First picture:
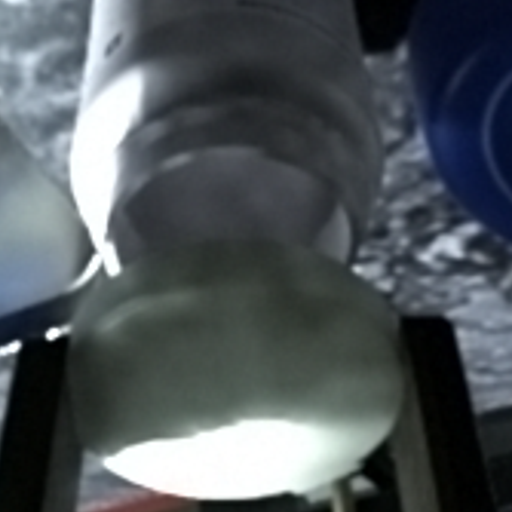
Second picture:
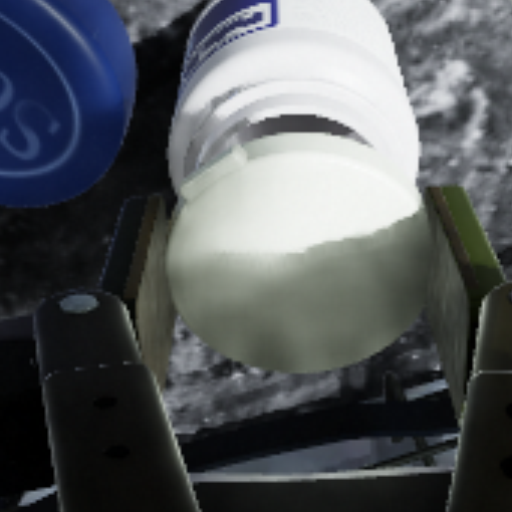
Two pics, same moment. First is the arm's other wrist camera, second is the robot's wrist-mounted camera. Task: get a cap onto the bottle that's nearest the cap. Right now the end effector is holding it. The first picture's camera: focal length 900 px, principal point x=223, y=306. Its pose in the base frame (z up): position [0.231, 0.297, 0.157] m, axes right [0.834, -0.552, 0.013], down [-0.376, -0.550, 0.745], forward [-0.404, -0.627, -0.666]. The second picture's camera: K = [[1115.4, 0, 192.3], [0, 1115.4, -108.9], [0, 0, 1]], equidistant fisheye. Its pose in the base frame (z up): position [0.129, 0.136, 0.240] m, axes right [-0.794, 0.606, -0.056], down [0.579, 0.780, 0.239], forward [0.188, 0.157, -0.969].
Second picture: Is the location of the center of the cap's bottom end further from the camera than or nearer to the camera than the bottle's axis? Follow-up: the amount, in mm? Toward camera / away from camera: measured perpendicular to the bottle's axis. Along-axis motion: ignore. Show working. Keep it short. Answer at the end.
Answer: The second picture: leading end at x=299, y=246, bottle at x=295, y=198
The first picture: leading end at x=232, y=359, bottle at x=231, y=249
Let g be the gap along the axis, d the offset away from the second picture's camera, and s the offset to the right in the second picture
s ≈ 0.2 mm
In the second picture it looks 7.9 mm out along the axis: 0.49 g + 0.87 d = 7.9
In the first picture it looks 14.5 mm out along the axis: 0.7 g - 0.71 d - 0.01 s = 14.5
Solving: g = 19.0 mm, d = -1.6 mm
Answer: Nearer, 1.6 mm
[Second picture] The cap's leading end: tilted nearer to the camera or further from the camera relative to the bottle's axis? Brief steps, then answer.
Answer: If it were straight, the cap would be seen about 32° from end-on
It's seen about 34° from end-on
Its tail end leans 34 - 32 = 2° further from the camera, so its leading end points nearer to the camera
Answer: Nearer
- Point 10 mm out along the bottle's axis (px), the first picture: x=233, y=300
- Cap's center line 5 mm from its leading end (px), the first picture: x=234, y=389
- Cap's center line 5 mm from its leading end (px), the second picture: x=300, y=263
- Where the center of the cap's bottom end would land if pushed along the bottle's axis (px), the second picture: x=296, y=190
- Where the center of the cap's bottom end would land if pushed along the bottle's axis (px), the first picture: x=230, y=257
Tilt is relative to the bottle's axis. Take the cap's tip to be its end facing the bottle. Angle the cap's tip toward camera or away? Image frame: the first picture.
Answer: toward
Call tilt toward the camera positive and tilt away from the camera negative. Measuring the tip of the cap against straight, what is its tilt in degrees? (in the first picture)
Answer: -2°
